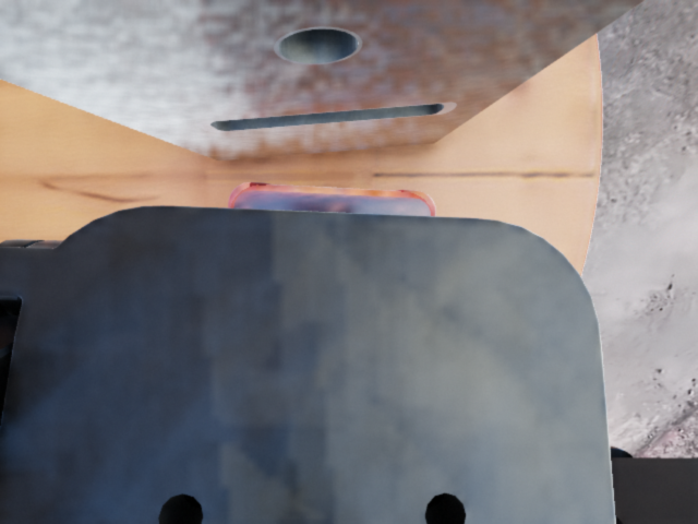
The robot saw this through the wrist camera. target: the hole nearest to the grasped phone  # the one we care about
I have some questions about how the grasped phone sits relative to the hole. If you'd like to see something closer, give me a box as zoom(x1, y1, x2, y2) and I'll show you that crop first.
zoom(130, 0, 540, 410)
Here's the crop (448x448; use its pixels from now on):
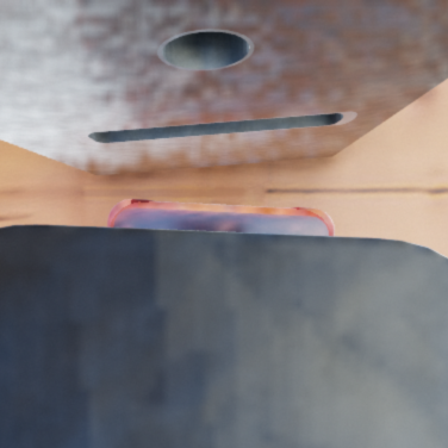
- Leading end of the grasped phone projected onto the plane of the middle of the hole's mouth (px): (218, 132)
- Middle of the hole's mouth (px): (217, 128)
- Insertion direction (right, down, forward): [-0.08, -0.99, -0.15]
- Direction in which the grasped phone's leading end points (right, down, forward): [0.05, -0.99, -0.11]
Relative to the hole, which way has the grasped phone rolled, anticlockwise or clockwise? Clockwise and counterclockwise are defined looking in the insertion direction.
Clockwise
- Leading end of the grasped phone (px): (224, 203)
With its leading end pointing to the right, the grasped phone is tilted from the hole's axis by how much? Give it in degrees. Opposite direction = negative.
+7
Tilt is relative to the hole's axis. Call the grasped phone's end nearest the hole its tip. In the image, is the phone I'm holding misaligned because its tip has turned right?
Yes
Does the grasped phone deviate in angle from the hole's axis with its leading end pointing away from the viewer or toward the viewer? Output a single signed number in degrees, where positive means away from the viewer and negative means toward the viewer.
+2
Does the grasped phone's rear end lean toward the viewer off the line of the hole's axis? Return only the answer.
Yes
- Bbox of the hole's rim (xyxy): [90, 114, 342, 142]
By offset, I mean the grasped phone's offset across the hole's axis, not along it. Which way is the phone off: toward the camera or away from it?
Away from the camera, 5 mm.
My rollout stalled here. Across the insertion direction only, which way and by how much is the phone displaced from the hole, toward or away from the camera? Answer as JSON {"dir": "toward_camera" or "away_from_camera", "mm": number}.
{"dir": "away_from_camera", "mm": 5}
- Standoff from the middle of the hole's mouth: 24 mm
